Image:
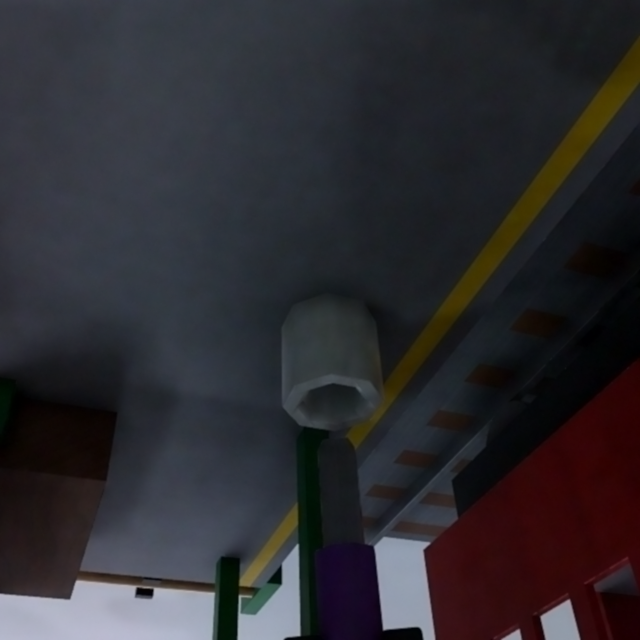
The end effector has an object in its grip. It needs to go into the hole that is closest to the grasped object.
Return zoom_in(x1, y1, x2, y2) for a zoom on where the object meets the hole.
zoom_in(200, 340, 450, 590)
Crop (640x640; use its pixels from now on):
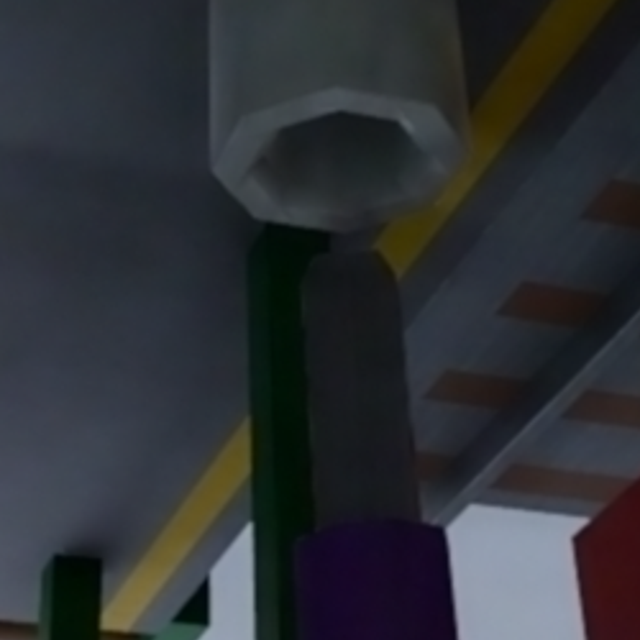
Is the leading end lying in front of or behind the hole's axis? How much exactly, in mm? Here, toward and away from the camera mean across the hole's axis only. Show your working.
Leading end at (349, 264), hole at (342, 165)
Gap along the axis ≈ 10.7 mm
Pushed straight in, it lands at (343, 160)
Its miss has a component of 4.2 px toward the viewer
Scale that way ≈ 6.19 px/mm
Offset = 4.2 / 6.19 = 0.7 mm
Answer: 0.7 mm in front
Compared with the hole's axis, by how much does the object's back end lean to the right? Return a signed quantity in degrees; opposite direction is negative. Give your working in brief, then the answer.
Leading end at (349, 264)
30 mm back along its center line: (378, 619)
If it were straight, that would be at (371, 608)
The difference has a component of 6.4 px to the right
At about 13.05 px/mm, that's 6.4 / 13.05 = 0.5 mm
Its back end leans asin(0.5 / 30) = 1° that way, so its leading end points to the left
Answer: 1
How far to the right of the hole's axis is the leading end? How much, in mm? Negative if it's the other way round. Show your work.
Leading end at (349, 264), hole at (342, 165)
Gap along the axis ≈ 10.7 mm
Pushed straight in, it lands at (343, 160)
Its miss has a component of 1.5 px to the right
Scale that way ≈ 11.1 px/mm
Offset = 1.5 / 11.1 = 0.1 mm
Answer: 0.1
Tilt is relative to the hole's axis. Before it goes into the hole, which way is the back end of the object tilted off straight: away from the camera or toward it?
The back end is tilted 5° away from the camera.
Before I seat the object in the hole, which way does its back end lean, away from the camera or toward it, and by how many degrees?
Away from the camera, by 5 degrees.
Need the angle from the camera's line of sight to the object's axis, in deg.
65
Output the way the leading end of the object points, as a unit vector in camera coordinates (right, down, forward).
[-0.06, -0.82, 0.57]
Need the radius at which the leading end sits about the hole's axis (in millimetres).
0.7
